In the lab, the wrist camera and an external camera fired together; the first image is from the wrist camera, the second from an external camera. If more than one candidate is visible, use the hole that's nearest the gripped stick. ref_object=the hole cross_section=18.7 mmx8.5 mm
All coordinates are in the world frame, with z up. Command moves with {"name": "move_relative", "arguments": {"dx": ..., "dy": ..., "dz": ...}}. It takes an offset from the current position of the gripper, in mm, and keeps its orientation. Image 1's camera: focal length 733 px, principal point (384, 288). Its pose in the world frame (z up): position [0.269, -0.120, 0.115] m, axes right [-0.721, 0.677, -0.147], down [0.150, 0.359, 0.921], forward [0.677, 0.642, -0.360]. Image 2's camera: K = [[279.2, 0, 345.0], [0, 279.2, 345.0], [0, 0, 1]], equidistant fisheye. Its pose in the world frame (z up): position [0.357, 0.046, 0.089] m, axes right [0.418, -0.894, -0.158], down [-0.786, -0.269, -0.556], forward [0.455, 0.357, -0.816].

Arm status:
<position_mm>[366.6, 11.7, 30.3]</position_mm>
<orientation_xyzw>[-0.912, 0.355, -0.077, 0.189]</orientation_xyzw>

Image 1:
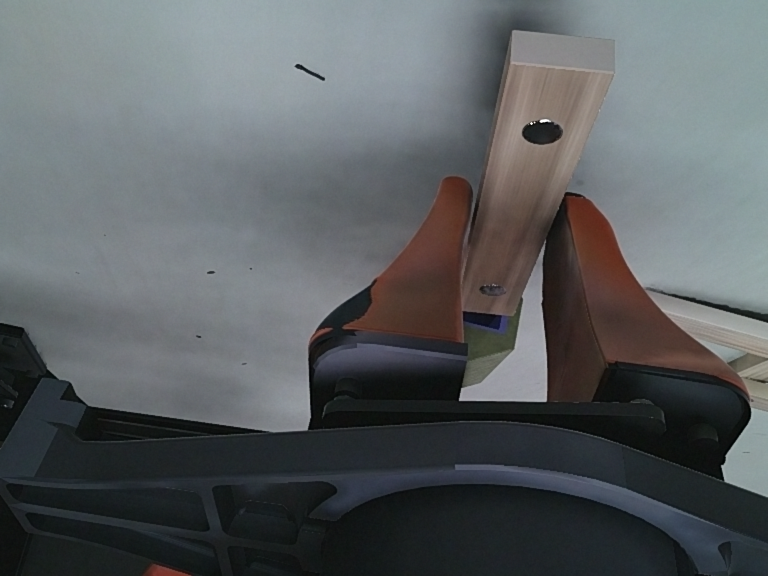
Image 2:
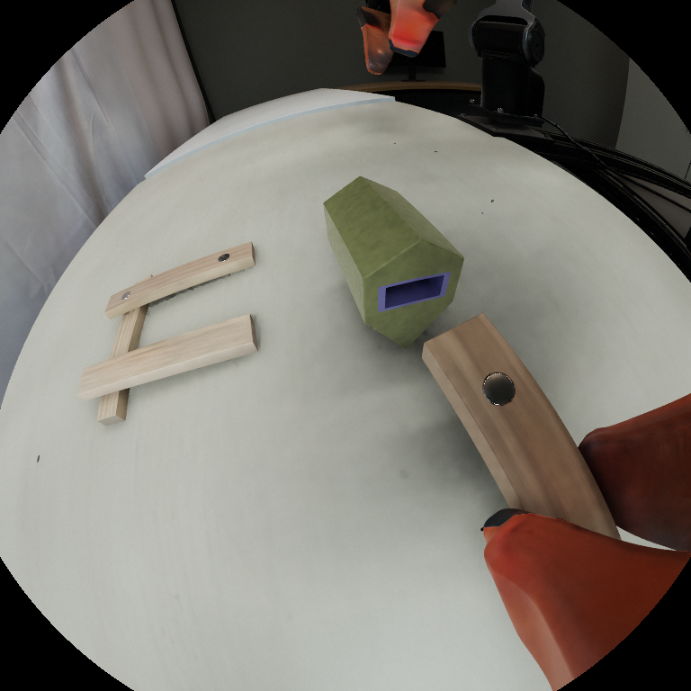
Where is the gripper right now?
[366.6, 11.7, 30.3]
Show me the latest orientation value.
[-0.912, 0.355, -0.077, 0.189]
